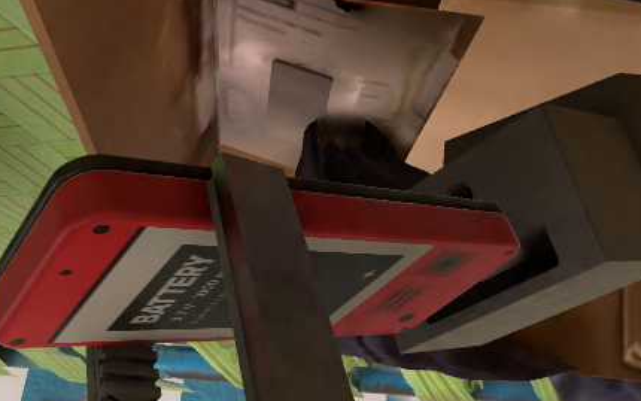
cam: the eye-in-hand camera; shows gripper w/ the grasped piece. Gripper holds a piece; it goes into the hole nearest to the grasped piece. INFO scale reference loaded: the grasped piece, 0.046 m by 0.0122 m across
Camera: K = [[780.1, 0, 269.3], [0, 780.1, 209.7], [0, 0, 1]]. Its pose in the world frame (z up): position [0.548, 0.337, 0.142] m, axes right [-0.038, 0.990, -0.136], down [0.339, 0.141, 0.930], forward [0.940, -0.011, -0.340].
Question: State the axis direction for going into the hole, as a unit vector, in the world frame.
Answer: [0.56, 0.78, -0.28]
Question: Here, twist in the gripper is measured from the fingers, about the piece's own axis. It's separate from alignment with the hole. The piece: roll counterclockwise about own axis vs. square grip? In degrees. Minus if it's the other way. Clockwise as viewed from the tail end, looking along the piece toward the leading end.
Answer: -3
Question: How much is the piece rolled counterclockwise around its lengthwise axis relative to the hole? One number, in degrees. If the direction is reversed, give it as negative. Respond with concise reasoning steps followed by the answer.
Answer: Across its leading end, its midline runs from (445, 252) to (464, 293)
Matched to the hole, that would run from (447, 250) to (462, 295)
So it's rolled about 8° counterclockwise
Answer: 8
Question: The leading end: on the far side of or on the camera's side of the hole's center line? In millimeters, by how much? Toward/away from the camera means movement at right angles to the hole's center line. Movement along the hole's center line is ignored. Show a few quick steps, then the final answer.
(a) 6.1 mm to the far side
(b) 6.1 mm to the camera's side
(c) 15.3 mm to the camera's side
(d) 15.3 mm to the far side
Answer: Leading end at (454, 272), hole at (481, 275)
Gap along the axis ≈ 18.7 mm
Pushed straight in, it lands at (499, 272)
Its miss has a component of 18.8 px towards the camera
Scale that way ≈ 3.08 px/mm
Offset = 18.8 / 3.08 = 6.1 mm
Answer: b
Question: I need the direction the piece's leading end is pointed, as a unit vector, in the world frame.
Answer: [0.57, 0.78, -0.25]
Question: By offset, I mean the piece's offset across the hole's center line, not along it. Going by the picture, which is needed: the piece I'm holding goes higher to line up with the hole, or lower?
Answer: lower
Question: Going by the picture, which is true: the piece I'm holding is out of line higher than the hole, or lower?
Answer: higher
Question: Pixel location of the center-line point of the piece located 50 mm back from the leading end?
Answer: (304, 267)
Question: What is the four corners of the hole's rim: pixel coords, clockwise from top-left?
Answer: (414, 284), (541, 217), (560, 264), (428, 325)
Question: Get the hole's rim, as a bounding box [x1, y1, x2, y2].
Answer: [414, 217, 560, 325]
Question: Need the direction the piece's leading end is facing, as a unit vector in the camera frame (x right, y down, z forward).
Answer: [0.79, 0.07, 0.61]
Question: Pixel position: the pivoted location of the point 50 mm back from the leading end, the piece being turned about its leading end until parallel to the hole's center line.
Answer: (304, 275)
